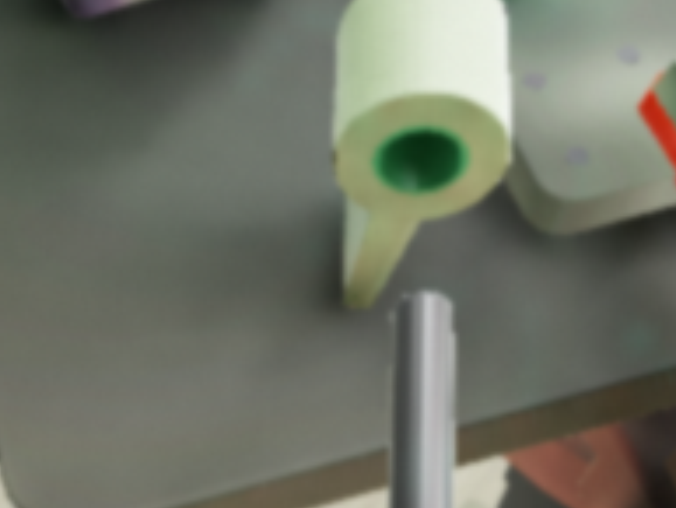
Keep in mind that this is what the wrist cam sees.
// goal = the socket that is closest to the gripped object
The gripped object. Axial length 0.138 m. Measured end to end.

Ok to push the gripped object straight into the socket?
Yes. It's lined up and straight, so slide it straight in.
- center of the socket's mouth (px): (420, 161)
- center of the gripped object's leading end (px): (421, 305)
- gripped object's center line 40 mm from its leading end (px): (421, 493)
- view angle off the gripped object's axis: 53°

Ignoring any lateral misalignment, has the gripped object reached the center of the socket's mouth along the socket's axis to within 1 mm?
no
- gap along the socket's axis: 36 mm
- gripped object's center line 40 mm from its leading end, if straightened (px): (422, 495)
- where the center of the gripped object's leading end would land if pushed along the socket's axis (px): (421, 159)
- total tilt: 1°
